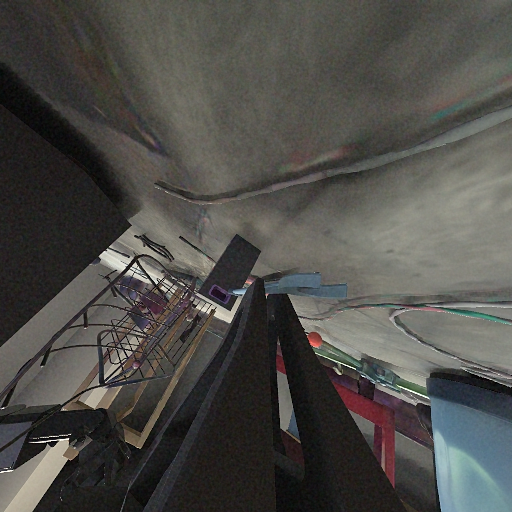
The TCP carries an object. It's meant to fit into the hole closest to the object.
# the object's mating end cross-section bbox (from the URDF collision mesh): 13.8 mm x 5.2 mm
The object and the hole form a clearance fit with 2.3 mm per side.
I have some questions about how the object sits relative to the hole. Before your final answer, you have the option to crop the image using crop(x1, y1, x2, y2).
crop(190, 240, 290, 340)
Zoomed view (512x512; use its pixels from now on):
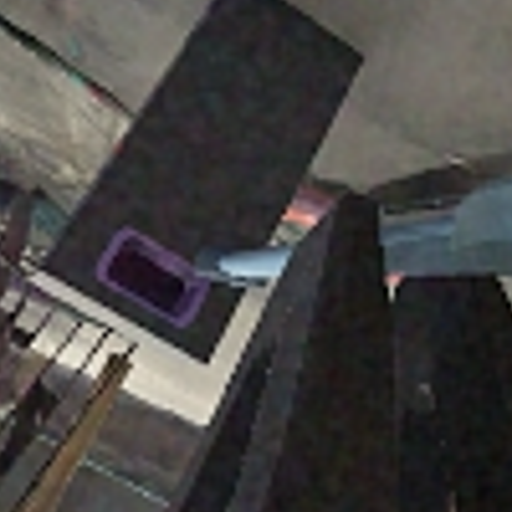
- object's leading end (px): (224,268)
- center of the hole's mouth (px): (154,277)
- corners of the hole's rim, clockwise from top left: (128,232), (204,278), (181,321), (102,275)
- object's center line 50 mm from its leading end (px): (304,260)
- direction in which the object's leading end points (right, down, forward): [-0.34, 0.23, 0.91]

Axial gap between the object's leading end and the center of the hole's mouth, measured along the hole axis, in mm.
Can't tell exactly from nearly end-on: probably 8 to 27 mm. A side view would help.
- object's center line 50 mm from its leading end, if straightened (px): (337,236)
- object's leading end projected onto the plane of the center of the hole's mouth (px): (202,274)

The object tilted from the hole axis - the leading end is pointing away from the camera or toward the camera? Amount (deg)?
away, 6°

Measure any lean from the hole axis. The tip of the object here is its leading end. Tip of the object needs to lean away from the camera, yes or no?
No

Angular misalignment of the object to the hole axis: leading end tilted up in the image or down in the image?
up

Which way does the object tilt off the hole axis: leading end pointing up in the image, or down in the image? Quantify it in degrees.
up, 2°

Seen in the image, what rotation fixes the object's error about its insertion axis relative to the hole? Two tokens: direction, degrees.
clockwise 16

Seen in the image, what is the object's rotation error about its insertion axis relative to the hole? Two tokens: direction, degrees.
anticlockwise 16

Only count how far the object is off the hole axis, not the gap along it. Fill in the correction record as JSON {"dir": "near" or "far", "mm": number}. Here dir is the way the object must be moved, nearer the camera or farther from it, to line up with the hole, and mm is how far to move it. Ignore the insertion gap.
{"dir": "near", "mm": 9.7}

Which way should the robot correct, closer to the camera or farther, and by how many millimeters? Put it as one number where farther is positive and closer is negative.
-9.7 mm
